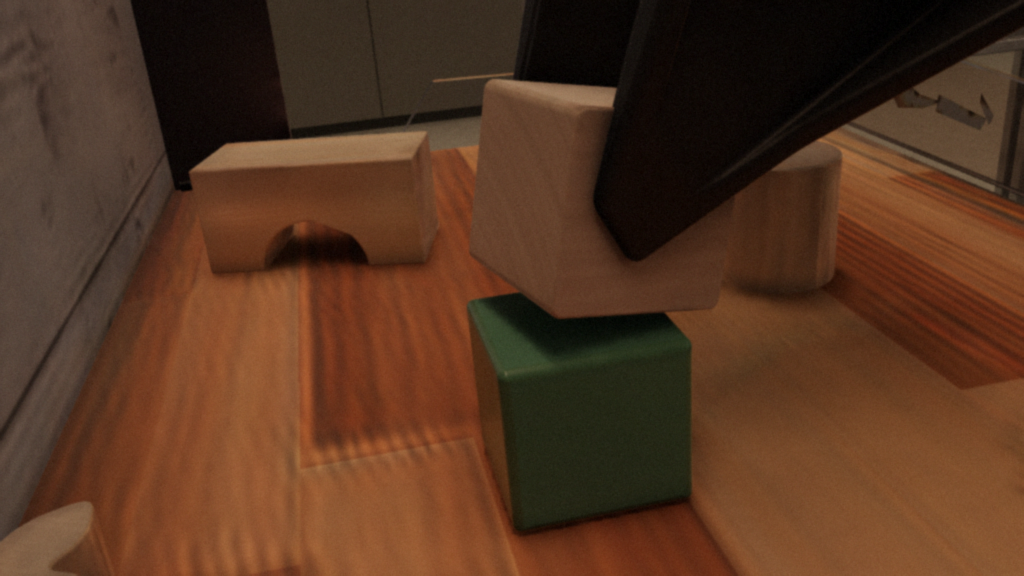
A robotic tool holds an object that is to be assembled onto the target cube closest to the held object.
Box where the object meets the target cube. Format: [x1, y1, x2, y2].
[350, 70, 790, 510]
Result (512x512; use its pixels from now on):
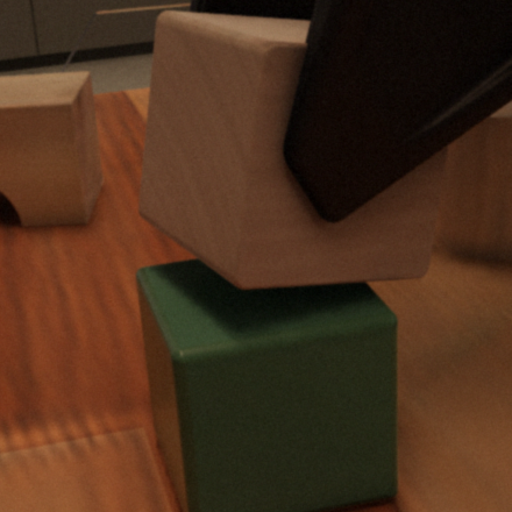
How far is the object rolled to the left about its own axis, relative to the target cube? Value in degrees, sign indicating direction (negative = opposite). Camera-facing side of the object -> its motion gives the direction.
-13
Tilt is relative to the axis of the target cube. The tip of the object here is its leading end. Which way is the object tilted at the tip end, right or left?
Left
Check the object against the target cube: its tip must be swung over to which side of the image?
Right
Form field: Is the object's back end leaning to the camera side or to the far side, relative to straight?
The back end leans 7° to the far side.
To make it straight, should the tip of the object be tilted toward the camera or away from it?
The tip should be tilted 7° away from the camera.
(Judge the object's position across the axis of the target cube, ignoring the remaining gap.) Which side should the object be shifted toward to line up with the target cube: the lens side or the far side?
the lens side
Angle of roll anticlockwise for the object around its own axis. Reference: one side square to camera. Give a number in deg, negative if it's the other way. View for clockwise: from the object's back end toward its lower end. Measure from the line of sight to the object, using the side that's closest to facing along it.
33
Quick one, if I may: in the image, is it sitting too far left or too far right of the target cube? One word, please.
right
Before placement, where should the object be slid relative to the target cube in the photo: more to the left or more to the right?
It should be slid more to the left.
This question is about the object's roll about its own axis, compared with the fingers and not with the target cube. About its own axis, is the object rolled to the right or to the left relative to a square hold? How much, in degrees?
right, 2 degrees
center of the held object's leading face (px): (276, 248)
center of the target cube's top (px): (257, 288)
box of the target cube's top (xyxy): [132, 233, 402, 356]
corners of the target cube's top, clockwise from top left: (132, 264), (327, 233), (402, 315), (171, 356)
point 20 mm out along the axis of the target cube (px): (250, 147)
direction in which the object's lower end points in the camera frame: [-0.11, 0.95, 0.30]
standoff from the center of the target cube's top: 3.9 mm
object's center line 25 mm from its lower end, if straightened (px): (268, 69)
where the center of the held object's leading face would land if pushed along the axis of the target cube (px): (277, 274)
